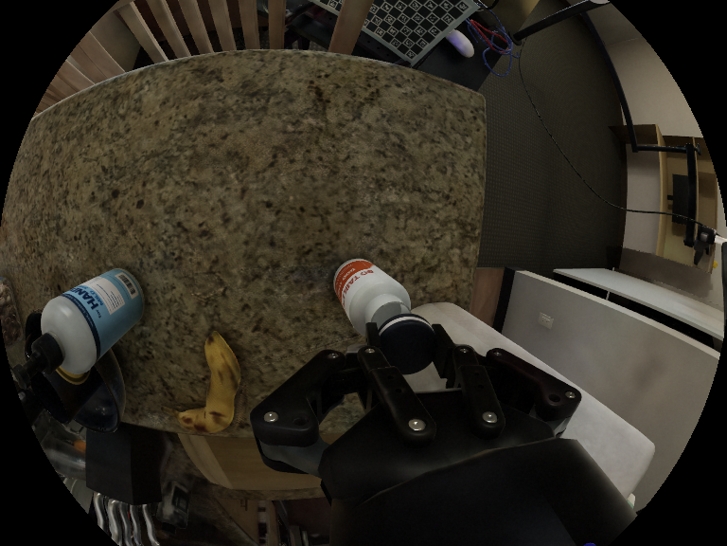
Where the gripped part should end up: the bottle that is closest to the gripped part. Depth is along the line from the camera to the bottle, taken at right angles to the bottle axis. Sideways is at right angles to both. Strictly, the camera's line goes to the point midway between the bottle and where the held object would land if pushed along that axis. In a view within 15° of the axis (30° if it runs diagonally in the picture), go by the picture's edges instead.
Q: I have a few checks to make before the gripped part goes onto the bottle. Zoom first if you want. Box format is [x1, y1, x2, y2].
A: [340, 270, 450, 380]
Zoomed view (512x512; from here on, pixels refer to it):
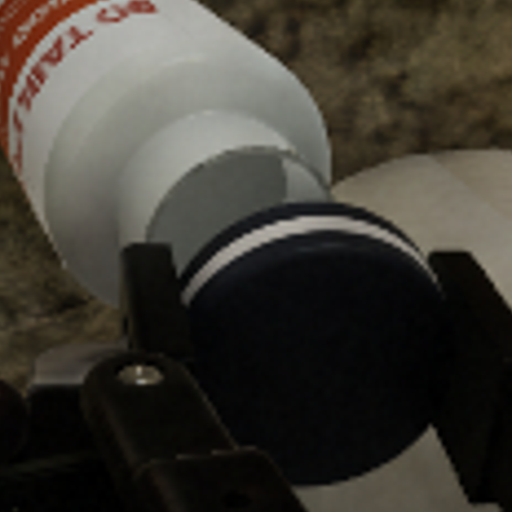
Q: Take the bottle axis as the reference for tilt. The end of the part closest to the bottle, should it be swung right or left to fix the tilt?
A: It should be swung left.
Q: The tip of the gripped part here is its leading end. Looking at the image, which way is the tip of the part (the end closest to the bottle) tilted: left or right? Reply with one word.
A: right
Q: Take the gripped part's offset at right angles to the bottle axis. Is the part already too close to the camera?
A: No
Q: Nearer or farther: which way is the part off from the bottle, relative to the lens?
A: Farther
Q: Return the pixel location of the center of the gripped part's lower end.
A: [302, 323]
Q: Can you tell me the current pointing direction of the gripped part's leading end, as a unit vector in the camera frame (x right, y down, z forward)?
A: [-0.01, -0.27, 0.96]
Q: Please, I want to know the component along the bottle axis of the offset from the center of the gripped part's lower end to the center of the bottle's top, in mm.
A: 13.7
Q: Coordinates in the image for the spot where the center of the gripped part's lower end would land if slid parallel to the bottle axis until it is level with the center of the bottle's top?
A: [266, 281]
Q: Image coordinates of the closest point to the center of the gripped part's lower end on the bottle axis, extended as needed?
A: [278, 284]
